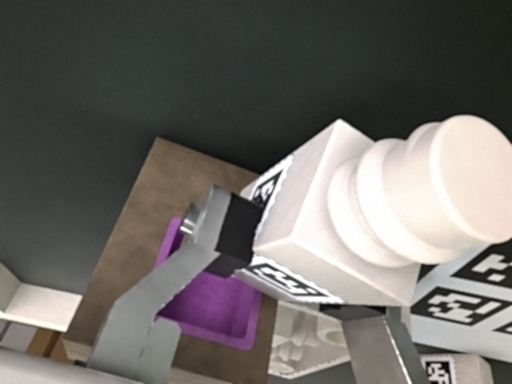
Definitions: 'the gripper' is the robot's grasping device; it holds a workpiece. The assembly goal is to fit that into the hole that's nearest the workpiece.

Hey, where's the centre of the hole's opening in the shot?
(210, 279)
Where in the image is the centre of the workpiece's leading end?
(261, 244)
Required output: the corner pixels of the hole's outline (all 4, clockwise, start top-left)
(178, 224), (261, 252), (245, 340), (147, 312)
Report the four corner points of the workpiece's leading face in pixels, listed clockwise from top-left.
(242, 188), (308, 227), (280, 301), (206, 263)
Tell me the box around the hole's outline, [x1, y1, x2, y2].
[147, 224, 261, 340]
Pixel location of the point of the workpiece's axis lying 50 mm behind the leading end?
(341, 219)
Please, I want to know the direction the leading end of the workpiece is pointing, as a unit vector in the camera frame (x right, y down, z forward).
[-0.37, 0.24, 0.90]
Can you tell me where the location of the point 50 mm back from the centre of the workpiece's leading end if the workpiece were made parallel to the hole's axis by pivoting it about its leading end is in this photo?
(329, 163)
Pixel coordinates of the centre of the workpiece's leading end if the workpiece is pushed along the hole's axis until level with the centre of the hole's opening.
(253, 253)
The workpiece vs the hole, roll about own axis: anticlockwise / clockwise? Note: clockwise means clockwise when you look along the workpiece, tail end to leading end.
Clockwise
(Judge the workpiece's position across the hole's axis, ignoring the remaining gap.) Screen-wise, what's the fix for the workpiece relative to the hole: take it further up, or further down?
Take it further down on the screen.
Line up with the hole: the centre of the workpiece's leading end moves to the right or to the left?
Left
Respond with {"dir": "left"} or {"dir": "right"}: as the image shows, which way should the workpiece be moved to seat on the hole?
{"dir": "left"}
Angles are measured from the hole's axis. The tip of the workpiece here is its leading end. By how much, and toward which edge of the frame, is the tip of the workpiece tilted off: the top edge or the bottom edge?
17° toward the top edge
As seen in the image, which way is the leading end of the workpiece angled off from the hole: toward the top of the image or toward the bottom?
top
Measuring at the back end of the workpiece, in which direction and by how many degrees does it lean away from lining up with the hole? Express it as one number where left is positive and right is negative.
-3°
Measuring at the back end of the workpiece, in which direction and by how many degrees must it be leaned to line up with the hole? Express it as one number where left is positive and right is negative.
+3°
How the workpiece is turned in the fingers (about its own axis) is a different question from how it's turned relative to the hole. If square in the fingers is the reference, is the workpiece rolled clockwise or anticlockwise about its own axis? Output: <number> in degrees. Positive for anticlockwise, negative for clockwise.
-7
